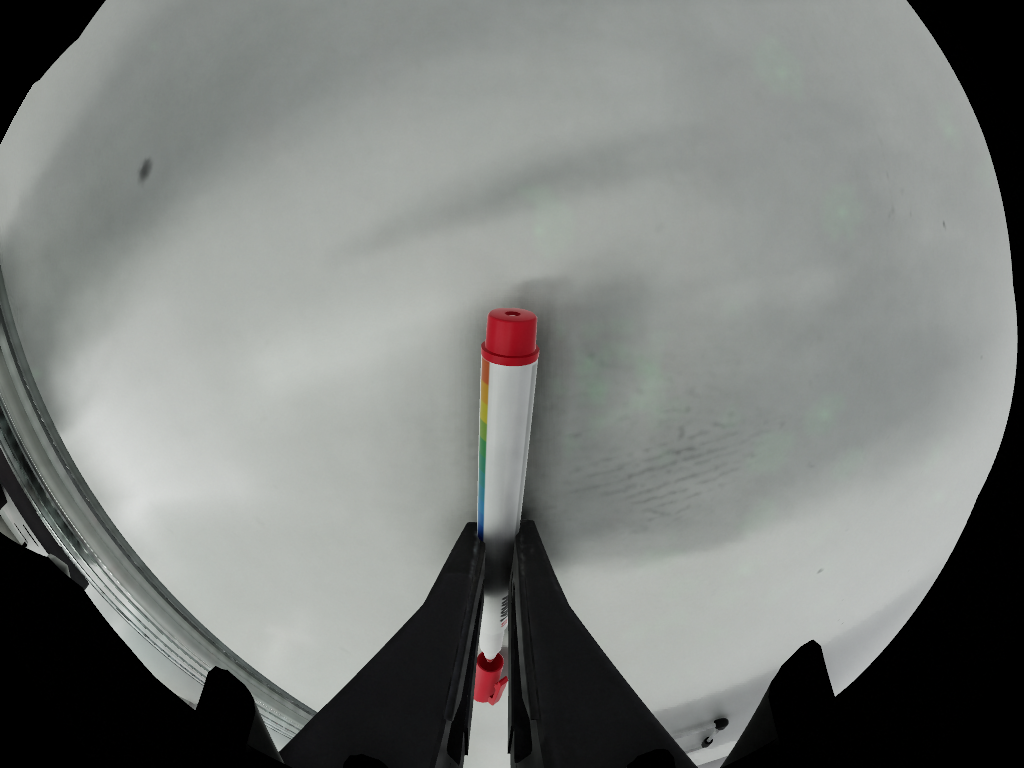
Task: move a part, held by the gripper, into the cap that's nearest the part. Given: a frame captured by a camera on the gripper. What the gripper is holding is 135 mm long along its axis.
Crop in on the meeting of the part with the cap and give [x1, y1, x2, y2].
[440, 620, 540, 720]
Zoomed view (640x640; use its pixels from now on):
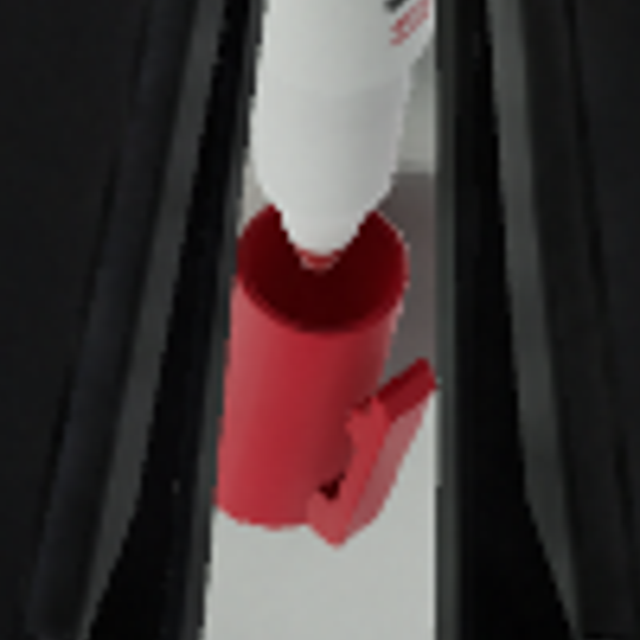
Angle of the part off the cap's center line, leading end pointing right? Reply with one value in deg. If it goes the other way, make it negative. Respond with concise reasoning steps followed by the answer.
Leading end at [318, 261]
30 mm back along its center line: [330, 55]
If it were straight, that would be at [370, 42]
The difference has a component of 35.2 px left
At about 19.0 px/mm, that's 35.2 / 19.0 = 1.9 mm
Its rear end leans asin(1.9 / 30) = 4° that way, so its leading end points right
So: +4
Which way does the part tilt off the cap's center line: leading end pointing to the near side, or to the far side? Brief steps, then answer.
Leading end at [318, 261]
30 mm back along its center line: [330, 55]
If it were straight, that would be at [370, 42]
The difference has a component of 20.2 px to the near side
At about 15.49 px/mm, that's 20.2 / 15.49 = 1.3 mm
Its rear end leans asin(1.3 / 30) = 2° that way, so its leading end points to the far side
So: far side
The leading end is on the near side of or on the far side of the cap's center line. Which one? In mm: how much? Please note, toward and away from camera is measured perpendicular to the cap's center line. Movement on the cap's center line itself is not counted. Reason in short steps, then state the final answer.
Leading end at [318, 261], cap at [322, 262]
Gap along the axis ≈ 0.9 mm
Pushed straight in, it lands at [317, 267]
Its miss has a component of 5.5 px to the near side
Scale that way ≈ 13.51 px/mm
Offset = 5.5 / 13.51 = 0.4 mm
So: 0.4 mm to the near side
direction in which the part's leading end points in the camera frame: [-0.06, 0.89, 0.45]
